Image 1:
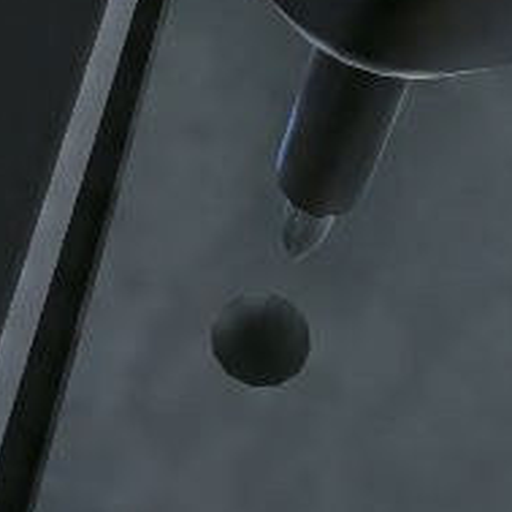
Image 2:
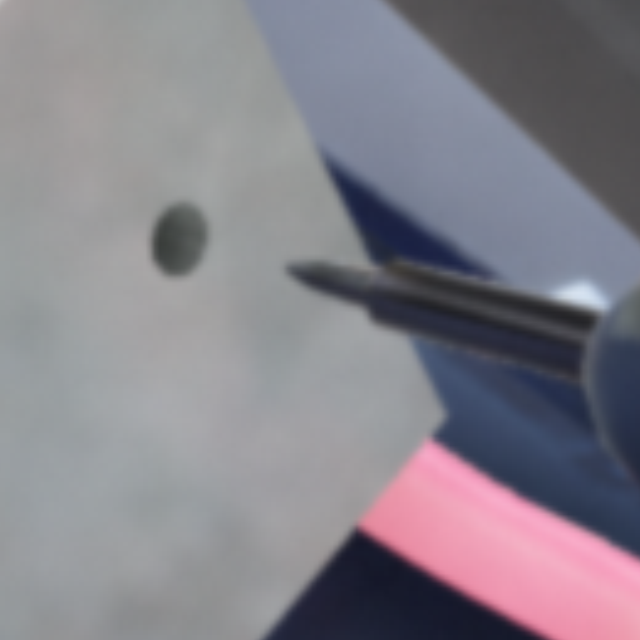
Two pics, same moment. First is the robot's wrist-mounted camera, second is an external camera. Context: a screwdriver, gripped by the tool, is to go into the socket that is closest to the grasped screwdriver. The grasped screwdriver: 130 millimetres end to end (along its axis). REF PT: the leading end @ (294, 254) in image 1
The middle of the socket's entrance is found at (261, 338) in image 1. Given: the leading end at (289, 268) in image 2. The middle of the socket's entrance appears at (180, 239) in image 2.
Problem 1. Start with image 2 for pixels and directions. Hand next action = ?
It's lined up and straight, so slide it straight in.
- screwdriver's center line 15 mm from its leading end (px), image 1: (339, 129)
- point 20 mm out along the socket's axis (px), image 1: (316, 197)
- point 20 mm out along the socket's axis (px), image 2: (364, 285)
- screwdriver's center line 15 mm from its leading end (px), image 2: (444, 308)
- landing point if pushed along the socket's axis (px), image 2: (179, 241)
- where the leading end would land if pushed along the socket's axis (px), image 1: (262, 337)
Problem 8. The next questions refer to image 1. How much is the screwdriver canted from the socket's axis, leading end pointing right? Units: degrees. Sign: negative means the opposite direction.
1
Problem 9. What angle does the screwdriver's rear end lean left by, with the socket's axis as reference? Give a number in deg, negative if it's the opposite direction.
1
